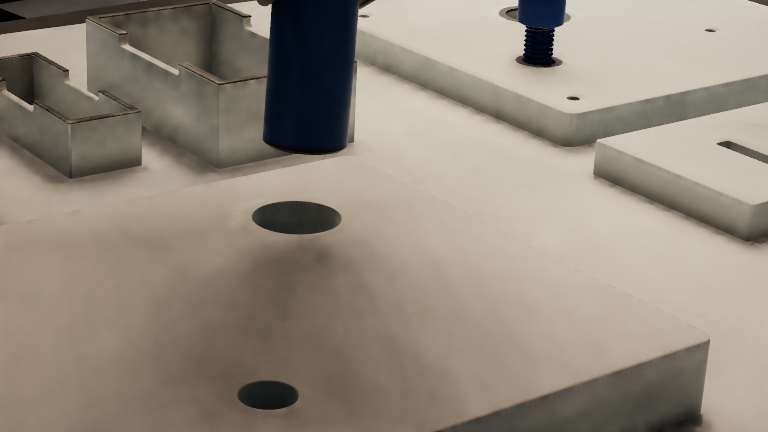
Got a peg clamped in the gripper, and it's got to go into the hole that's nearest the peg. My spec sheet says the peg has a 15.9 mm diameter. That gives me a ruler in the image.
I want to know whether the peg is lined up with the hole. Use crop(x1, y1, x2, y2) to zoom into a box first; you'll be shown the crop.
crop(100, 0, 440, 340)
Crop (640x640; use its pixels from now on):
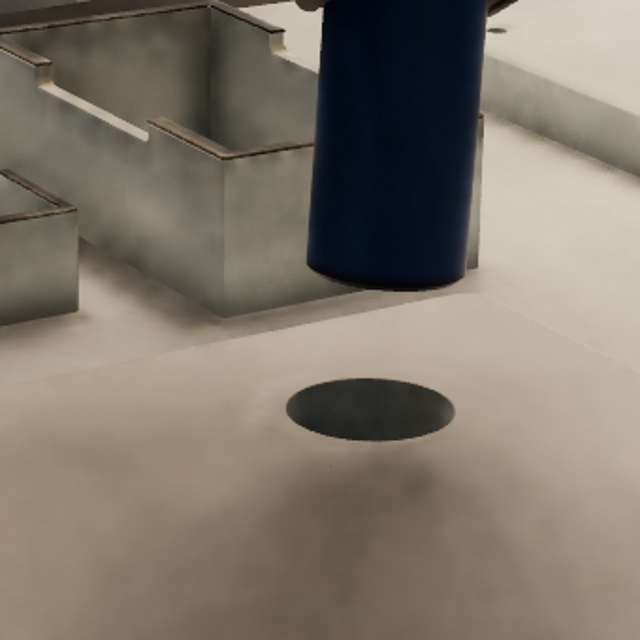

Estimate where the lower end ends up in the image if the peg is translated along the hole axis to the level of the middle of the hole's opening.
[381, 427]

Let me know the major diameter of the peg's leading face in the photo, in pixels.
160 px

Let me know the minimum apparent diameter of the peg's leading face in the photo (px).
40 px

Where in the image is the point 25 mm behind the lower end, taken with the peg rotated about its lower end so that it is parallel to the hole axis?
[392, 26]

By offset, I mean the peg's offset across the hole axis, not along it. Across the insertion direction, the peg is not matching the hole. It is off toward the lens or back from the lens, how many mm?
Toward the lens, 5.1 mm.

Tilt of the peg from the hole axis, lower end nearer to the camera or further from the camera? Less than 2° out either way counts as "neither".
nearer

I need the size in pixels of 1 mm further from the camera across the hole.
3.6

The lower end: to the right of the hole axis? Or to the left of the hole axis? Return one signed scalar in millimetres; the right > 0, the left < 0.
1.1

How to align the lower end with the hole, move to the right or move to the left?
left

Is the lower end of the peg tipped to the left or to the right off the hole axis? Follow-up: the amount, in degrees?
left, 3°

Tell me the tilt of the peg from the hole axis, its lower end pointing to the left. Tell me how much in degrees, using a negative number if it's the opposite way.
3

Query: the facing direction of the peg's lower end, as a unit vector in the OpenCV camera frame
[-0.09, 0.95, 0.29]

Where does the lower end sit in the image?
[385, 271]

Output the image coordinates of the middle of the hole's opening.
[370, 408]

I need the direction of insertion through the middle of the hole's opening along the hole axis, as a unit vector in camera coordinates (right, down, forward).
[-0.04, 0.93, 0.37]

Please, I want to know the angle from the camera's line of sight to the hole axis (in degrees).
68°

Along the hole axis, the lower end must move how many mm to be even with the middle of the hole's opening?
16.6 mm
